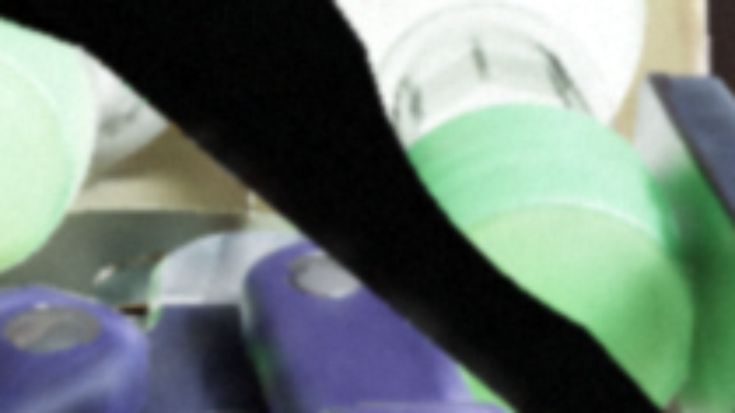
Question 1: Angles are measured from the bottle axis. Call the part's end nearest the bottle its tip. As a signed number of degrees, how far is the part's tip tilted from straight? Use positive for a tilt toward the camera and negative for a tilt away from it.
+10°
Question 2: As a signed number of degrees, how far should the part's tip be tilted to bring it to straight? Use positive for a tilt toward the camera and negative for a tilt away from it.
-10°
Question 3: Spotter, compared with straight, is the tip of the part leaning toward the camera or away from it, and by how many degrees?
Toward the camera, 10°
